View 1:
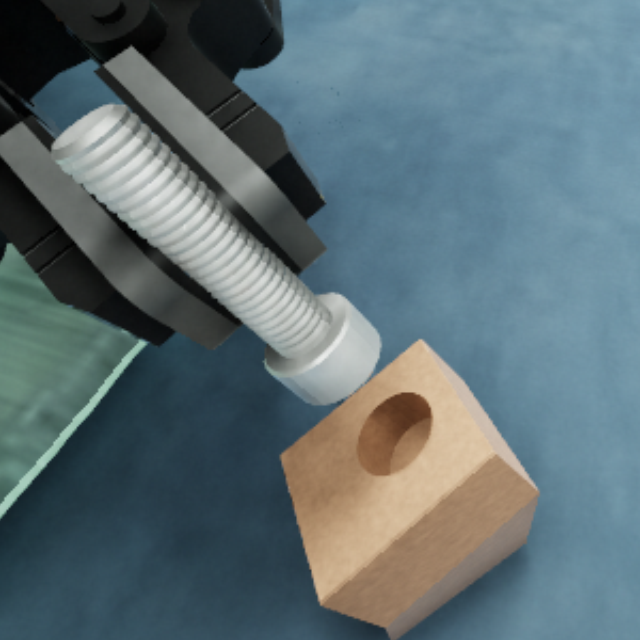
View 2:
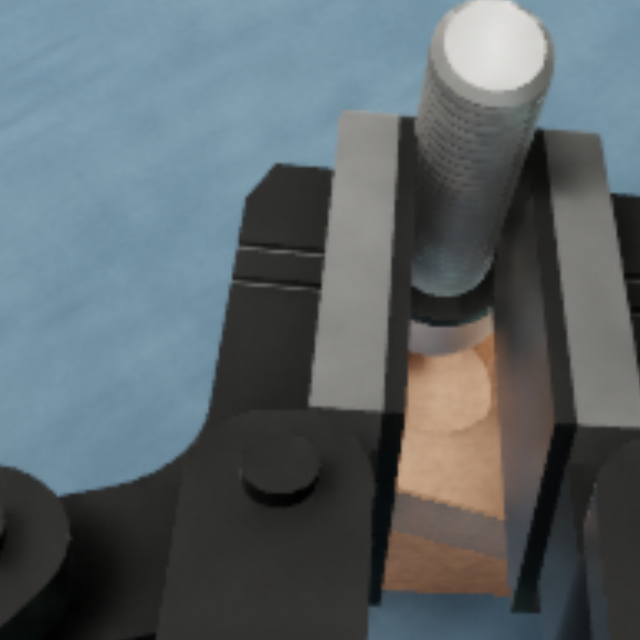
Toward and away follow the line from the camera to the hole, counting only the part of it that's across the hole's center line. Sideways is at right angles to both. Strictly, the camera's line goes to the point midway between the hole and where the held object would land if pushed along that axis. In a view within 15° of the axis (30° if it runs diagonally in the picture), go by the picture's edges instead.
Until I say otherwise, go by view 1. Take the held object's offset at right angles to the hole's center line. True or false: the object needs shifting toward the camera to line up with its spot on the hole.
False
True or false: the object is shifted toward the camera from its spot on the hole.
True
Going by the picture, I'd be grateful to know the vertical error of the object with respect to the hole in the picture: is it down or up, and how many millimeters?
Up, 4 mm
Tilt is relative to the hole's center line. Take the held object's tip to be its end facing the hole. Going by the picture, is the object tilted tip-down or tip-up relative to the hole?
tip-down
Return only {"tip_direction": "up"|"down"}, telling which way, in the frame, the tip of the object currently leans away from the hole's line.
{"tip_direction": "down"}
